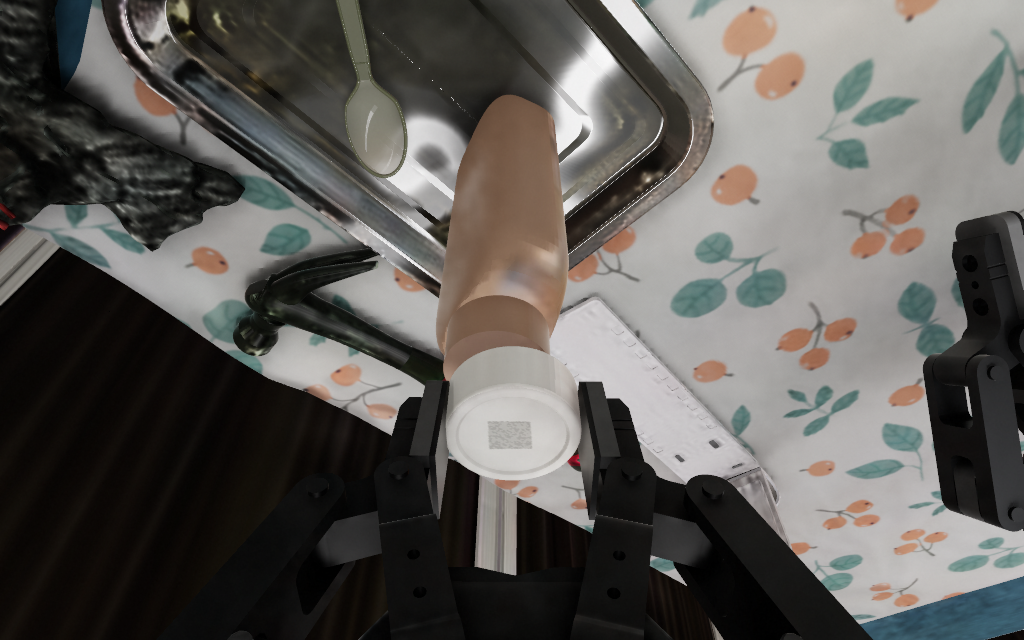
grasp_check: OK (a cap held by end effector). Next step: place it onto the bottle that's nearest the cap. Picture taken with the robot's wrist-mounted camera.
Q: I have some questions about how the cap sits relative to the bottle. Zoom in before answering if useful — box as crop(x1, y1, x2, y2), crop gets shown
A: crop(340, 240, 610, 510)
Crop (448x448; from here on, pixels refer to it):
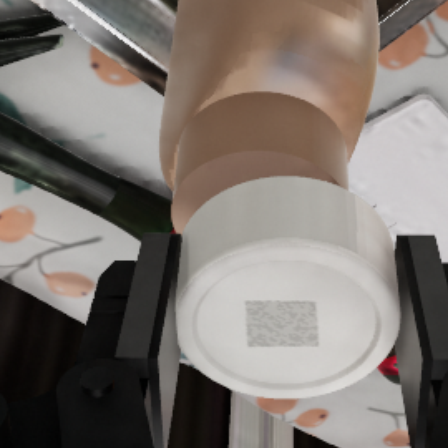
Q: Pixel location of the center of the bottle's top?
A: [260, 217]
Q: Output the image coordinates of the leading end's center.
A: [286, 258]
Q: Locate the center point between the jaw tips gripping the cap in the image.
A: [289, 291]
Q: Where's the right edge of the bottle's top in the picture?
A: [351, 219]
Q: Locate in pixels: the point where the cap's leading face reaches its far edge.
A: [283, 332]
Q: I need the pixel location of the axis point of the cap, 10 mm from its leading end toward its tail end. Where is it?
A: [286, 296]
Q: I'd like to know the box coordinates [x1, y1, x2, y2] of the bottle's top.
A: [171, 151, 350, 276]
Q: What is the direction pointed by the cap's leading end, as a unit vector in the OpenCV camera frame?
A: [0.00, -0.60, 0.80]
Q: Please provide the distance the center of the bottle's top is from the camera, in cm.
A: 21.3 cm
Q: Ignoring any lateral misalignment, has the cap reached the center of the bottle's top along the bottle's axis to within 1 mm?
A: no
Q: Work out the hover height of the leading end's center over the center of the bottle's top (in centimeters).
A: 1.44 cm
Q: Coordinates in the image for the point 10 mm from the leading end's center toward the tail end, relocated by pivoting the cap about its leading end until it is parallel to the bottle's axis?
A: [285, 299]
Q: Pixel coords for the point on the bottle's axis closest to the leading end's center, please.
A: [259, 271]
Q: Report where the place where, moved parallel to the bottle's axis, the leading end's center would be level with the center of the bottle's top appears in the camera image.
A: [286, 204]
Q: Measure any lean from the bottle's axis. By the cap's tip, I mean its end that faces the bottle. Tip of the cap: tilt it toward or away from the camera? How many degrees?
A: Toward, 5°
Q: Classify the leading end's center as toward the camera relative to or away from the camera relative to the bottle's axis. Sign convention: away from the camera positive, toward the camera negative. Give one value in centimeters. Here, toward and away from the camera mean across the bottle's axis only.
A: -0.38
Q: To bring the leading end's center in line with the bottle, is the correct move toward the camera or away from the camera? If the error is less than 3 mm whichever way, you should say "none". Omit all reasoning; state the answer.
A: away
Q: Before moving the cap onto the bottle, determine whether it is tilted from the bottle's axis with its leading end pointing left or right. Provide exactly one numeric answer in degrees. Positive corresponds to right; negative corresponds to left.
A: 0
